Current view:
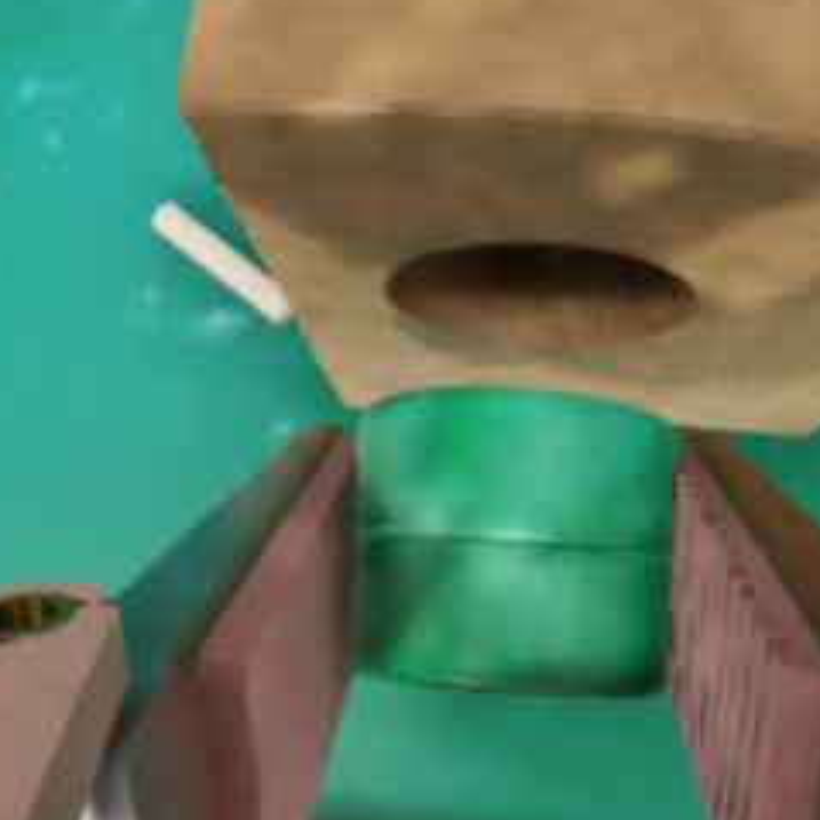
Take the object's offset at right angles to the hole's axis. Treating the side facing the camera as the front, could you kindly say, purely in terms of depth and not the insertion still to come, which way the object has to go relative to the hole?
Toward the back

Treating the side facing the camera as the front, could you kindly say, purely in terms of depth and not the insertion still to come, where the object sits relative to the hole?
In front of it

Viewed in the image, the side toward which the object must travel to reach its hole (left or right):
Right

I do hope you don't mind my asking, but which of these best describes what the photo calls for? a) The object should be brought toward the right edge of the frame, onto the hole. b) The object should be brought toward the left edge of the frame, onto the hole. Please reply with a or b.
a
